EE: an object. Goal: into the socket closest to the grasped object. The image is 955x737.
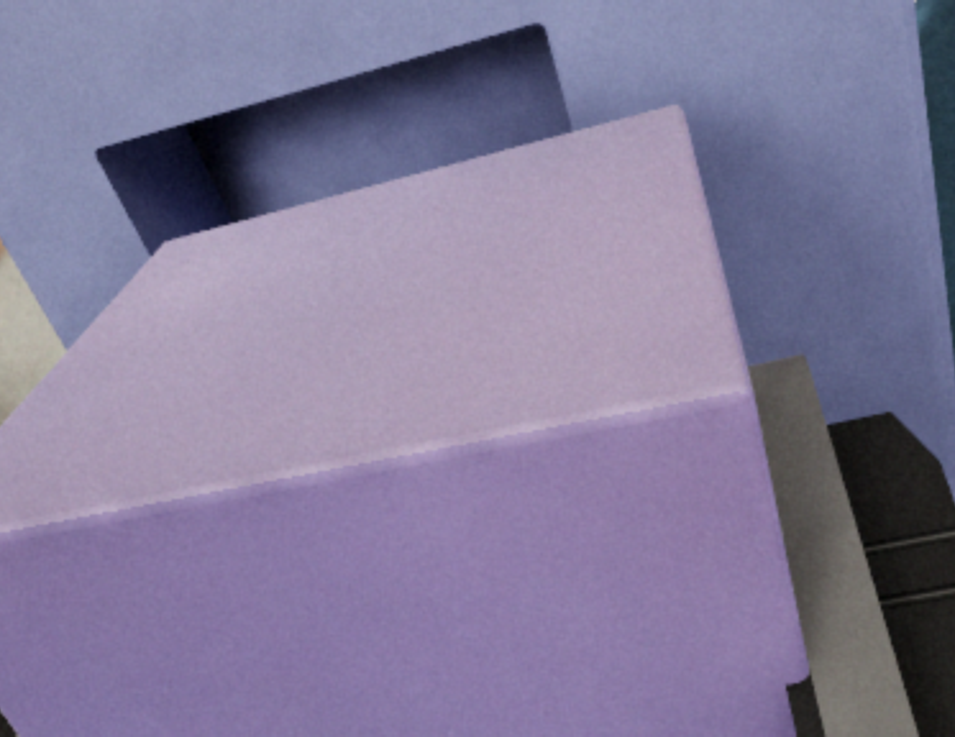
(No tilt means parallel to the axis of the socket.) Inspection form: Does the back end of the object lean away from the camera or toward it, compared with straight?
The back end leans 3° toward the camera.
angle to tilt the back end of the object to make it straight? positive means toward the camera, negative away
-3°
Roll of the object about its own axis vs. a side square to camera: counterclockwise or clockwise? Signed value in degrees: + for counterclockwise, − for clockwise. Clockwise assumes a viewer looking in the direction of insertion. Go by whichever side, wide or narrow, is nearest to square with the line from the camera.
25
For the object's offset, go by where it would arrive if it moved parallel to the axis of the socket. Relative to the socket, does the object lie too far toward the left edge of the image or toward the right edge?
It lies too far toward the right edge.
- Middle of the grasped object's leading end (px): [486, 400]
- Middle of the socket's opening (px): [388, 296]
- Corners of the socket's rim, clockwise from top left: [93, 149], [542, 20], [657, 427], [275, 498]
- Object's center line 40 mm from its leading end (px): [442, 679]
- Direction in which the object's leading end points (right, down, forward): [0.08, -0.49, 0.87]
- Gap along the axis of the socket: 18 mm
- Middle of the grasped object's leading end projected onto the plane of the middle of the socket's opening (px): [502, 313]
